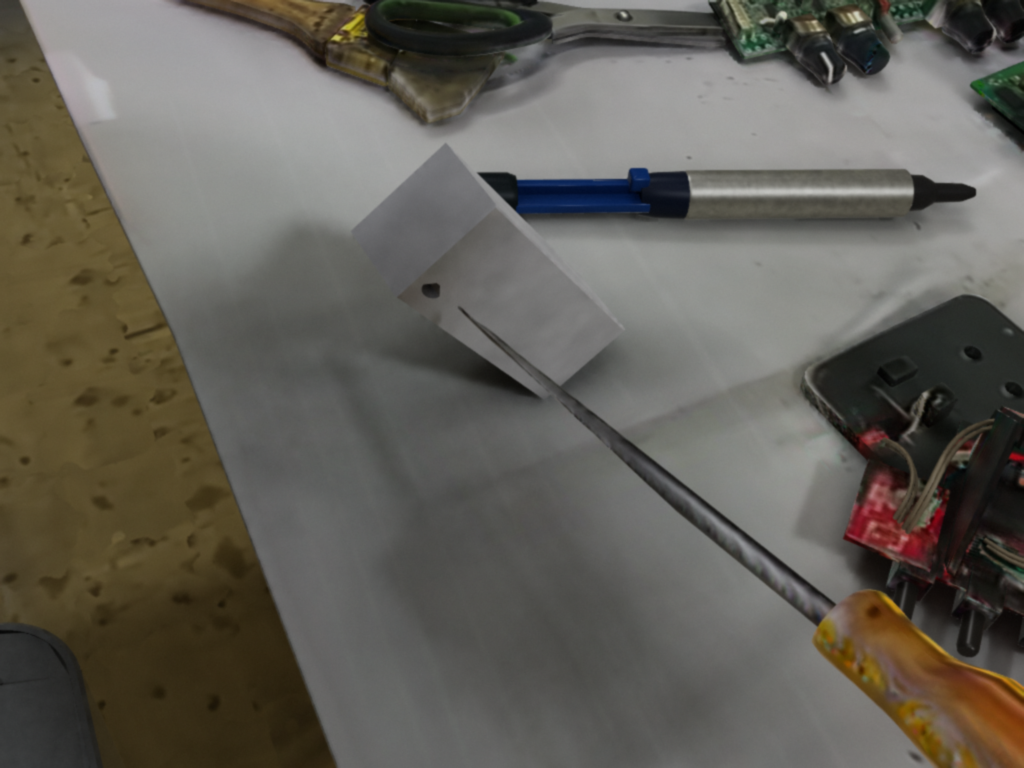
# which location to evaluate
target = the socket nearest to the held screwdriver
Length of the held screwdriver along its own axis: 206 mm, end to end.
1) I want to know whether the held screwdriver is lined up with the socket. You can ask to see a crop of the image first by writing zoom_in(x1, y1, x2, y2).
zoom_in(410, 270, 570, 430)
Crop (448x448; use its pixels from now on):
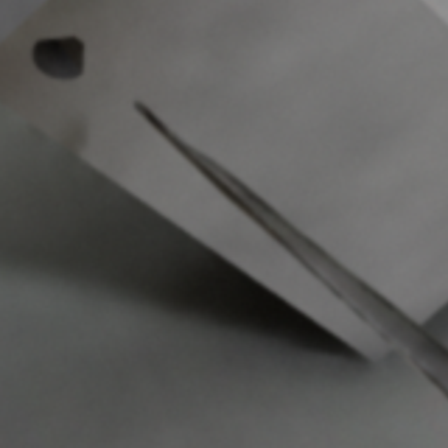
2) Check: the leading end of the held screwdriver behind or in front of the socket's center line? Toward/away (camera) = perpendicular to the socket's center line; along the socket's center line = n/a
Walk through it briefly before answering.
Leading end at (141, 108), socket at (61, 56)
Gap along the axis ≈ 8.7 mm
Pushed straight in, it lands at (94, 44)
Its miss has a component of 9.2 px away from the viewer
Scale that way ≈ 6.67 px/mm
Offset = 9.2 / 6.67 = 1.4 mm
=> behind
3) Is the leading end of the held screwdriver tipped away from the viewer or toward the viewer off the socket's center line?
away
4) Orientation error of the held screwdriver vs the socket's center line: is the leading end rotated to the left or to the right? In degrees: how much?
left, 8°
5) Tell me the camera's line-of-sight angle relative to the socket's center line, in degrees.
54°
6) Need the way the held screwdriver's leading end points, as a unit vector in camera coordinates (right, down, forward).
[-0.53, -0.48, 0.70]
